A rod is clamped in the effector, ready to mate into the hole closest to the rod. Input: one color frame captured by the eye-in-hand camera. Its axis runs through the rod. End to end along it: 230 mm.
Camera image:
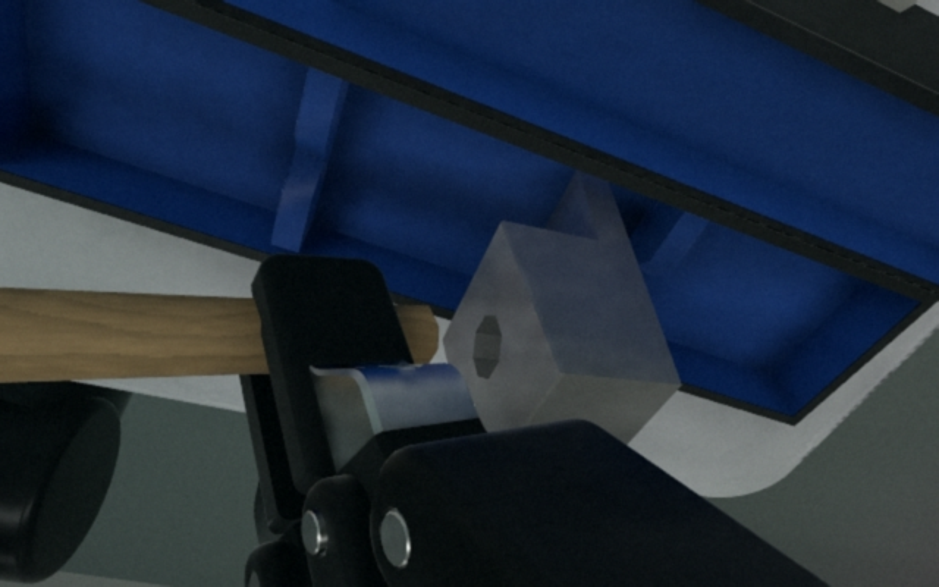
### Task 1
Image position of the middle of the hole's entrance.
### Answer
(486, 346)
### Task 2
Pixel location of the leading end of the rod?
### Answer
(423, 336)
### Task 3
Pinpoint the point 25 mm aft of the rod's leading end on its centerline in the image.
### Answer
(299, 335)
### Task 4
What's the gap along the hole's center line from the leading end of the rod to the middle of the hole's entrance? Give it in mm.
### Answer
15.2 mm
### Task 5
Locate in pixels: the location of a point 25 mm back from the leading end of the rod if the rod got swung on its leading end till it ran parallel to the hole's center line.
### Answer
(292, 321)
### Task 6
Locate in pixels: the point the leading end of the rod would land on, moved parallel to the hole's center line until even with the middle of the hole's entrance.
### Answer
(493, 344)
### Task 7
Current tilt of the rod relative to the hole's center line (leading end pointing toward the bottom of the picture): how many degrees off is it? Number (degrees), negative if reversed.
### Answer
-5.3
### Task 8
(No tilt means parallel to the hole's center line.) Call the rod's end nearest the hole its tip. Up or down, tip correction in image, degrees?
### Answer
Down 5.3°
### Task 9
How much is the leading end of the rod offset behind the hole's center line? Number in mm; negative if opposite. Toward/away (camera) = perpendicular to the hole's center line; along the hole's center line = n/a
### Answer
-3.1
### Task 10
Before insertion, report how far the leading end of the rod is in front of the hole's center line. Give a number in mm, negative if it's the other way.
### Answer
+3.1
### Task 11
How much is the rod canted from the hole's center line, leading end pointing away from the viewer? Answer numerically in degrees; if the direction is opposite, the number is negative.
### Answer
+13.9
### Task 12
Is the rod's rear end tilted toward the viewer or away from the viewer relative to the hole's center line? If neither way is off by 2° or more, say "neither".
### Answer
Toward
